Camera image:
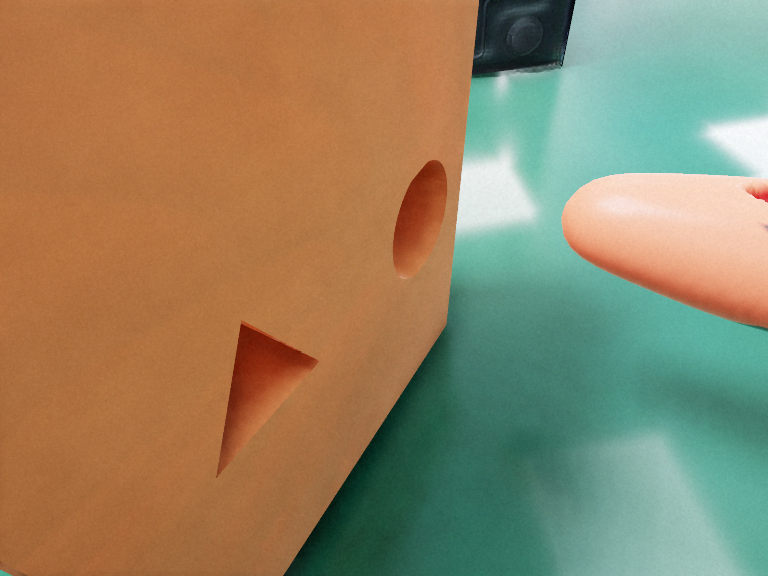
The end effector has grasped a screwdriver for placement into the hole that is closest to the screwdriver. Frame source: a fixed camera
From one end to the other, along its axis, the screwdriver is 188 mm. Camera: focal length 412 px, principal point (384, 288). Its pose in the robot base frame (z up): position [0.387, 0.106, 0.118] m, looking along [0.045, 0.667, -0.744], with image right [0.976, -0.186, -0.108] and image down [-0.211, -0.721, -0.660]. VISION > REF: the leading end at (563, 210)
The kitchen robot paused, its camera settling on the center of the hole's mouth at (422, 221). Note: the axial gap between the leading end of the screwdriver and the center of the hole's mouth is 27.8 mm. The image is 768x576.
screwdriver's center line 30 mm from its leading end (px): (745, 250)
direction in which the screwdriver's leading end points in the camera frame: [-0.86, -0.30, 0.40]
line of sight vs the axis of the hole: 68.7°
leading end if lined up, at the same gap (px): (547, 255)
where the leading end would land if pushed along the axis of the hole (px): (436, 182)
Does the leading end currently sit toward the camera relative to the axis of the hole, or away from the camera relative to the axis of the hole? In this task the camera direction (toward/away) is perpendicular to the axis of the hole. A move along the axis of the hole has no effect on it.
away
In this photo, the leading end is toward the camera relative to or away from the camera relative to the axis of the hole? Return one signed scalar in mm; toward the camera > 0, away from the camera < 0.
-2.5
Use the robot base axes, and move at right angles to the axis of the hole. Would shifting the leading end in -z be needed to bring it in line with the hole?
yes
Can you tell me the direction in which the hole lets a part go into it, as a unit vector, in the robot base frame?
[-0.76, 0.65, 0.00]
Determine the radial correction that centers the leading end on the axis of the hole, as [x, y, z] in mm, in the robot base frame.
[-5.2, -6.0, -5.5]
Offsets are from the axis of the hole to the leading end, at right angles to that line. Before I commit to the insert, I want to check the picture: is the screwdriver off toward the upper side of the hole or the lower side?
It's off toward the upper side in the picture.
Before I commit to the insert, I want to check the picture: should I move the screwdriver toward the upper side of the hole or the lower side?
Move it toward the lower side in the picture.
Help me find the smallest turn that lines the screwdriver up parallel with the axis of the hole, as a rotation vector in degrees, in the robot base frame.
[0, 0, 0]
